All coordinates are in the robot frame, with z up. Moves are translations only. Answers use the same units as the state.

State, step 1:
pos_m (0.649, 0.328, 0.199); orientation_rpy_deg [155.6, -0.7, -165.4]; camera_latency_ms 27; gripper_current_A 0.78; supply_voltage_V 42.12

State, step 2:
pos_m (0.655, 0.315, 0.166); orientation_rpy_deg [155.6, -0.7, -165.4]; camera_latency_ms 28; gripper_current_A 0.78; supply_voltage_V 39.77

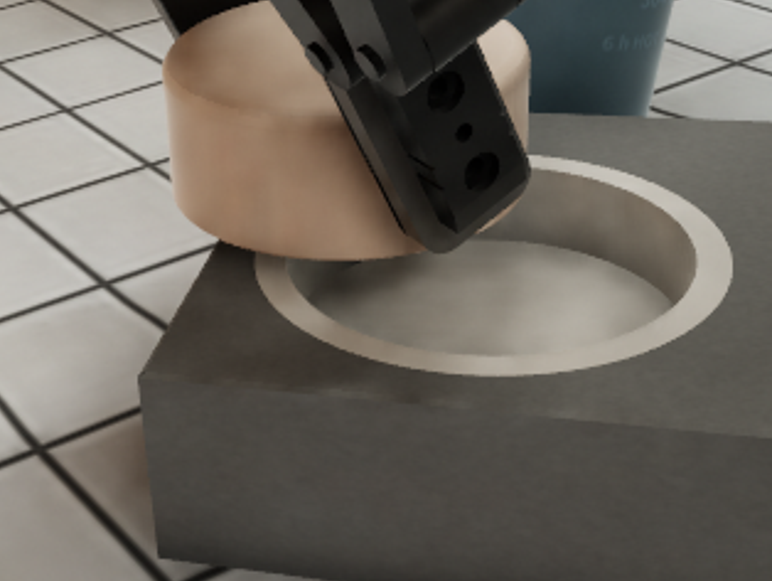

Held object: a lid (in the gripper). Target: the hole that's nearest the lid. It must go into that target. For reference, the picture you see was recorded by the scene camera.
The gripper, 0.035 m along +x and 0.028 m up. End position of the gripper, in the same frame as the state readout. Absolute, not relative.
(0.690, 0.315, 0.194)
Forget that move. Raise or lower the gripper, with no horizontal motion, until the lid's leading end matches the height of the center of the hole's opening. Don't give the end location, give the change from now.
(0.000, 0.000, -0.002)
